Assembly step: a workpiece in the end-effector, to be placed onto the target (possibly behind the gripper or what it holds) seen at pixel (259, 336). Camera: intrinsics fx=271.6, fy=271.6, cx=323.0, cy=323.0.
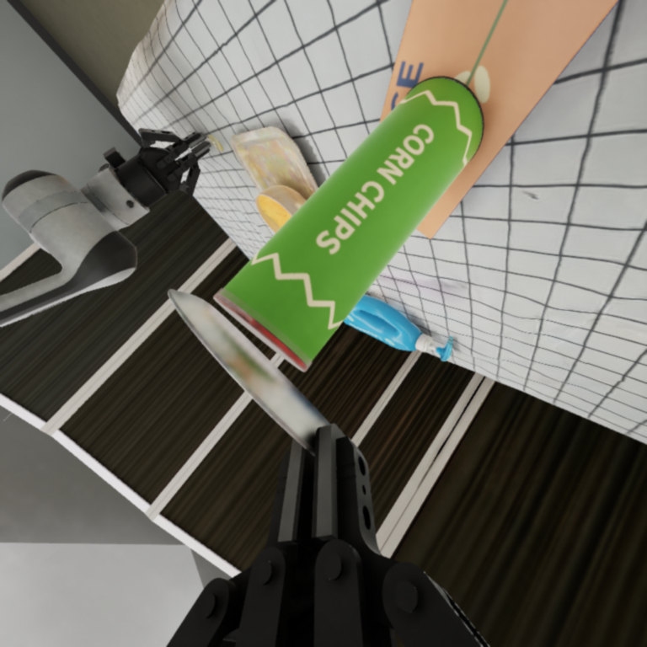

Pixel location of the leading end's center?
(274, 367)
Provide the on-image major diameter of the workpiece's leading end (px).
199
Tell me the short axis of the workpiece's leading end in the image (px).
6
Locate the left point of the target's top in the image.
(212, 299)
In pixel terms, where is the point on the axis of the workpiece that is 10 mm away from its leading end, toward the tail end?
(261, 379)
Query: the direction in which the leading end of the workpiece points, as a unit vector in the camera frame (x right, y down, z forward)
[0.69, -0.69, 0.21]
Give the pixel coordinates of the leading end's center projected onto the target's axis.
(250, 348)
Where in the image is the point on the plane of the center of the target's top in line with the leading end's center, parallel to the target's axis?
(282, 356)
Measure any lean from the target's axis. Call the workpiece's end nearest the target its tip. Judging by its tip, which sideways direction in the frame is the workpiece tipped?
Right
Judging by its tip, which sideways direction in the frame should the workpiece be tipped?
Left
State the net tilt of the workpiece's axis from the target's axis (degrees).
6
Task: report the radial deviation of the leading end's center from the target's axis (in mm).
18.5
